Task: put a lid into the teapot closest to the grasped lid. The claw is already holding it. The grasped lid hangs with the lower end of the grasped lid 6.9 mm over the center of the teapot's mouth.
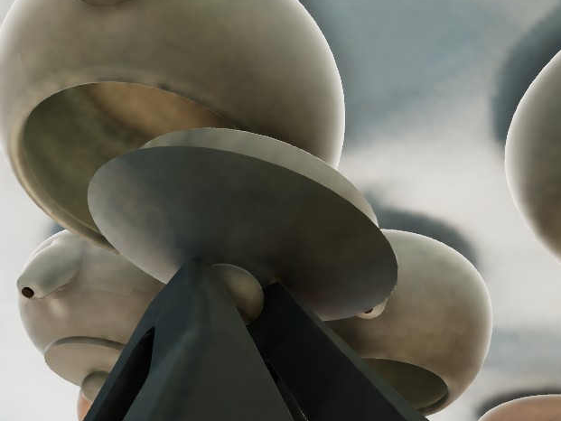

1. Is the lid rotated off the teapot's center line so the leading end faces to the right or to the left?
right
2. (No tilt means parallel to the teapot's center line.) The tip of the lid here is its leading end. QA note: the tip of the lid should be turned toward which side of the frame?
Left
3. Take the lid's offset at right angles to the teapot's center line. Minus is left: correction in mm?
-21.5 mm
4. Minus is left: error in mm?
21.5 mm
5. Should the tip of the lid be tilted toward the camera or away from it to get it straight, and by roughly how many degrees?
Away from the camera, 9°
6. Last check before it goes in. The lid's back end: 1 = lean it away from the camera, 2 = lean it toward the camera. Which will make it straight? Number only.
2
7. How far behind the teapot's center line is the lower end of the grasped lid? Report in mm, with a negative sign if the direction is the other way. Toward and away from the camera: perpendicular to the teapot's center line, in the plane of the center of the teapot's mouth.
-9.3
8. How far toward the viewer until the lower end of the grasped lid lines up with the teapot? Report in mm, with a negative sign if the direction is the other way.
-9.3
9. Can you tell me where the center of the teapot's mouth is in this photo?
(148,188)
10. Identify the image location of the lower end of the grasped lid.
(251,217)
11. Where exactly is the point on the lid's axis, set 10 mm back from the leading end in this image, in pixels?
(237,261)
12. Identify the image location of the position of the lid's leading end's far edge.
(226,266)
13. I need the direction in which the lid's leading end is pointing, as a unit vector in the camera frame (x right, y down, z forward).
[0.22, -0.81, 0.55]
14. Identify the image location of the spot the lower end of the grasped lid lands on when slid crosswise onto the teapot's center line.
(138,212)
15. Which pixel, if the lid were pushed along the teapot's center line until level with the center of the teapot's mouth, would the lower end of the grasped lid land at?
(257,192)
